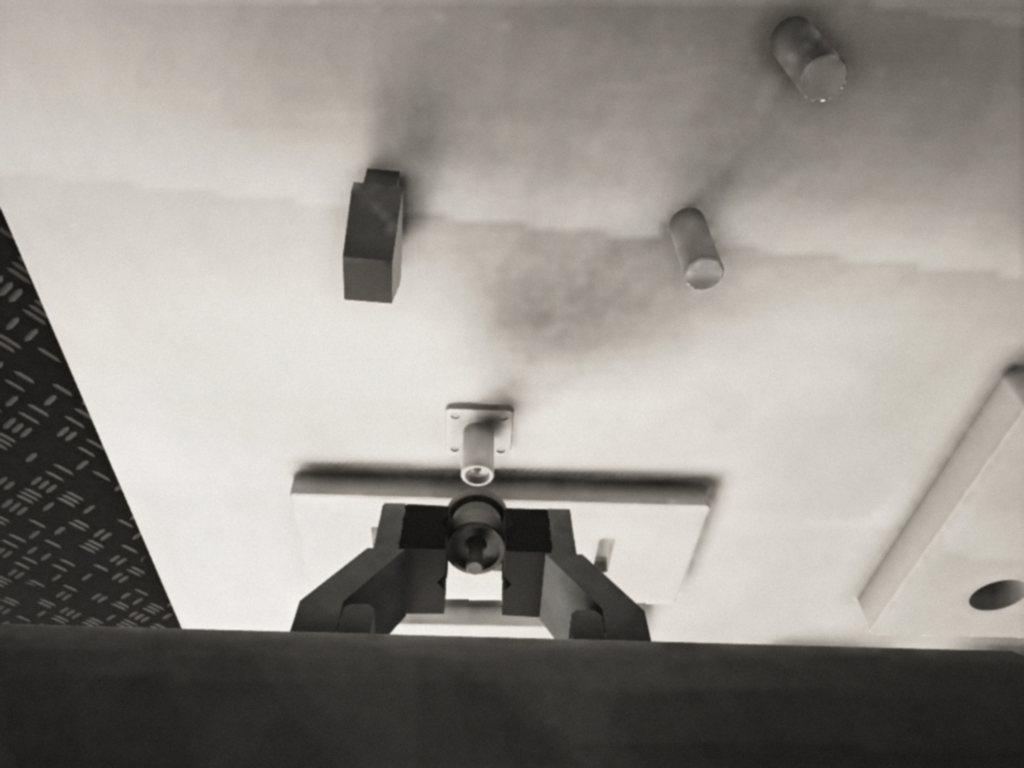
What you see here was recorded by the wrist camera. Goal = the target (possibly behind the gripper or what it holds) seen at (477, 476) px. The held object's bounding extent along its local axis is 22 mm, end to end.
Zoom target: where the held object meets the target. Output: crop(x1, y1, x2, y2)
crop(330, 320, 600, 590)
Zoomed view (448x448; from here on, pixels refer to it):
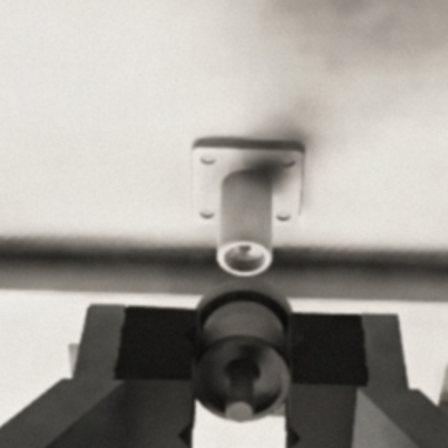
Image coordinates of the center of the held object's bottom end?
(243, 322)
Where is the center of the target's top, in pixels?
(244, 258)
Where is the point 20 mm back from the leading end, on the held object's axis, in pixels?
(240, 402)
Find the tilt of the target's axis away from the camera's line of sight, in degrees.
49 degrees
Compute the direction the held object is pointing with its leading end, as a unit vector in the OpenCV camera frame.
[-0.02, -0.35, 0.94]
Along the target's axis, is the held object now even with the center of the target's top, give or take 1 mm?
no
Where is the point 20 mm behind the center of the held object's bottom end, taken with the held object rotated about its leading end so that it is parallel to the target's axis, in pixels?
(240, 444)
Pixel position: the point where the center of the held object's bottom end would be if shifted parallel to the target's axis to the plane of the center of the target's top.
(245, 252)
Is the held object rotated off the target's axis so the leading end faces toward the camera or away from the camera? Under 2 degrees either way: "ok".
away
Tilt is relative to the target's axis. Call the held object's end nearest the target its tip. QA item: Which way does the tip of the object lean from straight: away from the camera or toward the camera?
The tip leans 22° away from the camera.
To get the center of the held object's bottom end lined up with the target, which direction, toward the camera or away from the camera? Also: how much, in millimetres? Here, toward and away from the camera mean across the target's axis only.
away, 1.5 mm
